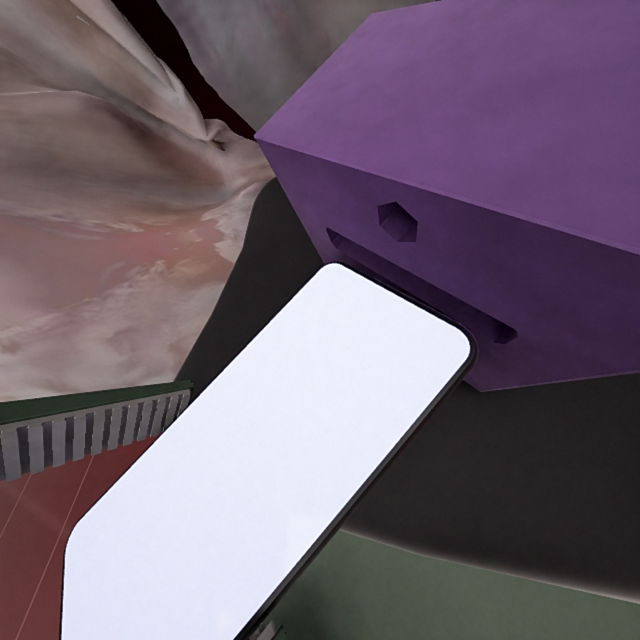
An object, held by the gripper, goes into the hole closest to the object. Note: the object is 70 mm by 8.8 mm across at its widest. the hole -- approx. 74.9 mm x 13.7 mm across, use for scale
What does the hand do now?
Tilt the object's back end 3.3° away from the camera, pivoting on its leading end. Twist it 4.9° clockwise, as seen from its back end. Move the object 2.8 mm left and 6.7 mm towards the camera. Then push it straight in.
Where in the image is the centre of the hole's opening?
(397, 276)
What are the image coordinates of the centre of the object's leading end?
(393, 291)
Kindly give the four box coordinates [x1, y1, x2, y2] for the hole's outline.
[324, 225, 523, 346]
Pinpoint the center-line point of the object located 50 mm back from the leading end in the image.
(307, 387)
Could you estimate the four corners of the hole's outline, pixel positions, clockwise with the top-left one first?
(324, 225), (523, 333), (500, 346), (333, 246)
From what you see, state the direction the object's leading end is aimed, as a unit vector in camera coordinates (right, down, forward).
[0.68, -0.73, 0.08]
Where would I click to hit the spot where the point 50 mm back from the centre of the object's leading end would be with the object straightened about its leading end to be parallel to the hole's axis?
(308, 385)
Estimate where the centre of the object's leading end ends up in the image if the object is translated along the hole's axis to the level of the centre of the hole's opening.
(398, 286)
